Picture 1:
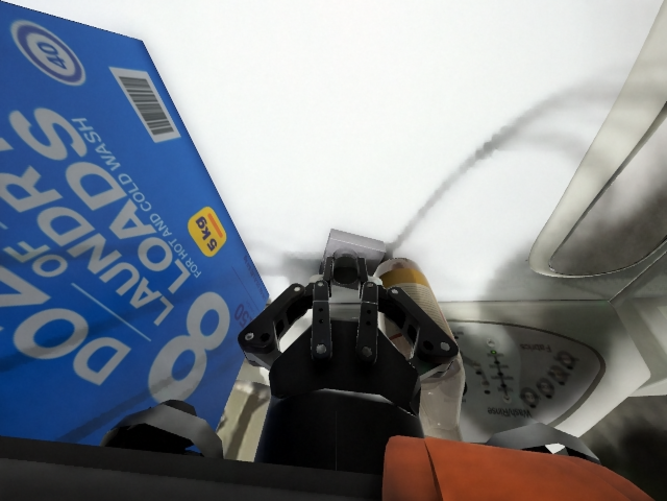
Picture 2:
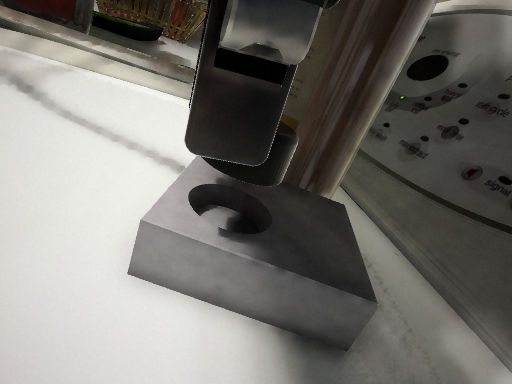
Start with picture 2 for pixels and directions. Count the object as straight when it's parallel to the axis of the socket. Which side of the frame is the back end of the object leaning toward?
Right
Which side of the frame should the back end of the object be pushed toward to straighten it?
Left
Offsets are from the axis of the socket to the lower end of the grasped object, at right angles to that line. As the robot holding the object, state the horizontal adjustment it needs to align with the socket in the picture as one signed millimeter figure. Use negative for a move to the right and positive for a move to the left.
-2.2 mm
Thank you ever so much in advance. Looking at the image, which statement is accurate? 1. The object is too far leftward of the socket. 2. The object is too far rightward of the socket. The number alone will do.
1
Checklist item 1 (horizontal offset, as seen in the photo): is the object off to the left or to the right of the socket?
Left
